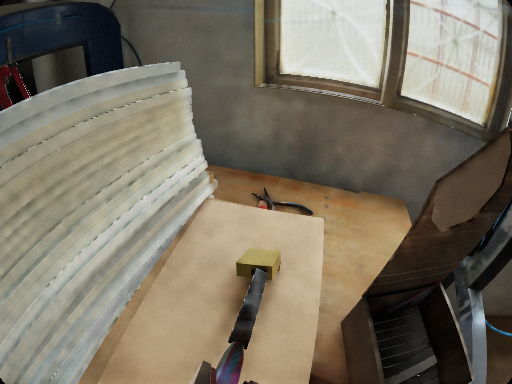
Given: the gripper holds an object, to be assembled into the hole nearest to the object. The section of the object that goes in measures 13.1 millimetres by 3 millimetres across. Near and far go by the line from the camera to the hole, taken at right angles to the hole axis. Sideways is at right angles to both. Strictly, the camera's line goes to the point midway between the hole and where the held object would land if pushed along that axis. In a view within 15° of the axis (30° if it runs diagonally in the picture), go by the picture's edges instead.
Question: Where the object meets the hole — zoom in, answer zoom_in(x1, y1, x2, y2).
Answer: zoom_in(220, 230, 320, 330)
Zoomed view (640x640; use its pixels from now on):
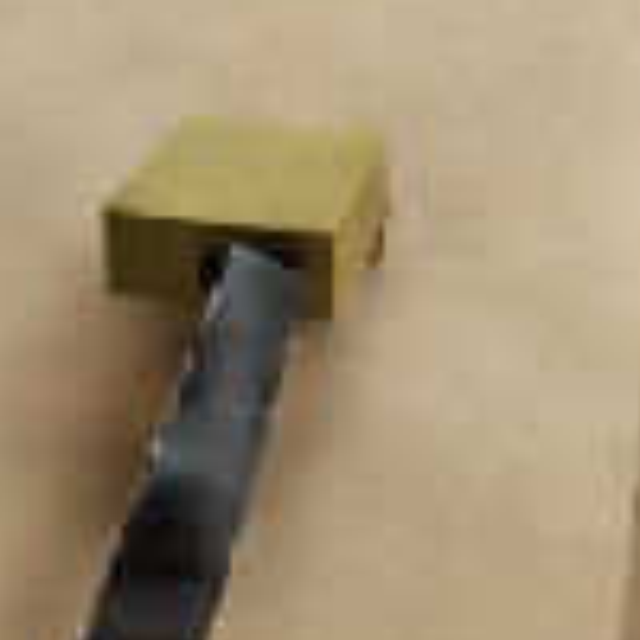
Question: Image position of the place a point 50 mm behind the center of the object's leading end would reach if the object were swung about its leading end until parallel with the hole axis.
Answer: [164, 433]
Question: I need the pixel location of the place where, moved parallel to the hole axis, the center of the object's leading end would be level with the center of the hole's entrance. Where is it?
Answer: [270, 262]
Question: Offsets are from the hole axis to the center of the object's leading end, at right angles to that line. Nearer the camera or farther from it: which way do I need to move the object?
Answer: Farther from it.
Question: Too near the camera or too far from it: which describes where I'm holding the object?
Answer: Too near the camera.
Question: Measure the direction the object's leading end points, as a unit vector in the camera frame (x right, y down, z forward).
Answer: [0.17, -0.14, 0.98]
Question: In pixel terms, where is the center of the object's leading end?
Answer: [268, 265]
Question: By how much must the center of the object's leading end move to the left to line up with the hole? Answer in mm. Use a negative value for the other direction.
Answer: +1.5
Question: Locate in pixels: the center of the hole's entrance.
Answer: [250, 275]
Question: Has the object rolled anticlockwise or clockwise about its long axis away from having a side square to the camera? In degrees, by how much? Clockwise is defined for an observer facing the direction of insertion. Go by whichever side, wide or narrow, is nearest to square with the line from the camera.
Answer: clockwise, 9.0°
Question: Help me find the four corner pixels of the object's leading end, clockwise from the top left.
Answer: [234, 240], [310, 274], [302, 288], [227, 255]
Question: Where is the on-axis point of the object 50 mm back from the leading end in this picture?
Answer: [210, 449]
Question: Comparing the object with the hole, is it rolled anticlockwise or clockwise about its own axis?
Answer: clockwise
